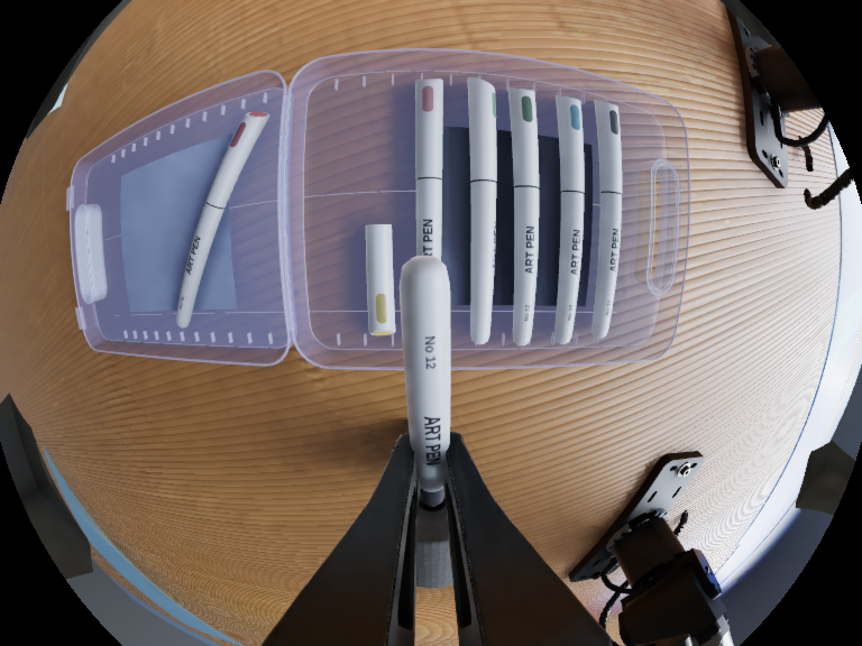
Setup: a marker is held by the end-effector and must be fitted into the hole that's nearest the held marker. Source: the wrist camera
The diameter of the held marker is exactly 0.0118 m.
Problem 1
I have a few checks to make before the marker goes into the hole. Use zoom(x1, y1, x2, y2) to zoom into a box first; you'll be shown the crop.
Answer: zoom(360, 410, 500, 550)
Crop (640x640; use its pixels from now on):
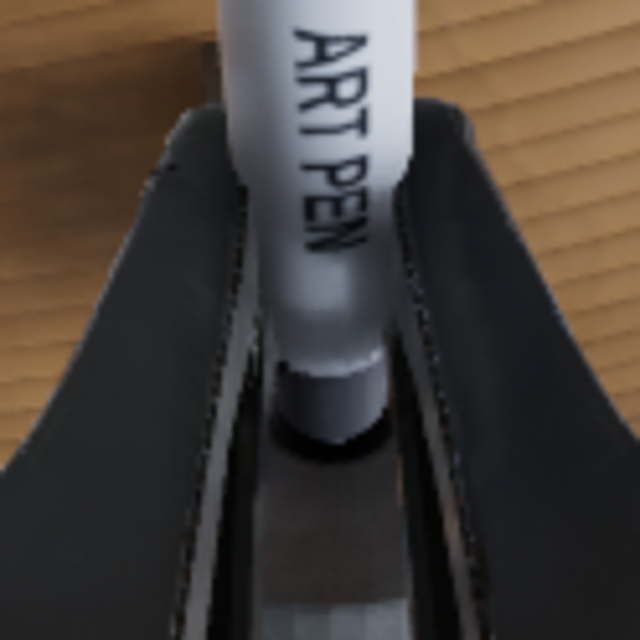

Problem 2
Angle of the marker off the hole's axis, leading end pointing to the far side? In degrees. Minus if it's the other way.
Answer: 15

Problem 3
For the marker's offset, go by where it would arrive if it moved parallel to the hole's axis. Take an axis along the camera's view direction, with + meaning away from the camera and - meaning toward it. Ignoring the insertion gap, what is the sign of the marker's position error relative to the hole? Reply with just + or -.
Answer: -

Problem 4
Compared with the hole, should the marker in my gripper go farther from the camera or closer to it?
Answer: It should go farther from the camera.

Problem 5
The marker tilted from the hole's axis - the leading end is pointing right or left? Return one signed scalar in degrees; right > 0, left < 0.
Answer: 1

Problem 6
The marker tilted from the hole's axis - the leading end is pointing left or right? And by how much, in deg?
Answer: right, 1°

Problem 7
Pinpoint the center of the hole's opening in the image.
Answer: (330, 412)

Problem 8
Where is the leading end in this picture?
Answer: (332, 435)

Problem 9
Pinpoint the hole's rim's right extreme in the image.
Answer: (399, 411)

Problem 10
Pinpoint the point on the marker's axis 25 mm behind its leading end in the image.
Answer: (329, 305)

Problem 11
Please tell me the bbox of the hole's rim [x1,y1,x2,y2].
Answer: [262, 364, 399, 462]

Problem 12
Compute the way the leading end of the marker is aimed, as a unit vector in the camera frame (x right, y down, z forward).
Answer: [0.01, 0.85, 0.53]

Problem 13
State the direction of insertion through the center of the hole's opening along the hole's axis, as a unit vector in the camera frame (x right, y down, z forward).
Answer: [0.00, 0.96, 0.29]

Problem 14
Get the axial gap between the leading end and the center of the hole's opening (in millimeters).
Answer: 1 mm

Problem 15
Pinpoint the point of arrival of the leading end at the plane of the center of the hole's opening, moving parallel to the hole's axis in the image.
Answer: (332, 440)

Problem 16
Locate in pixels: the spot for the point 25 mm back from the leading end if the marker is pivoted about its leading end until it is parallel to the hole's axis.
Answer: (333, 240)
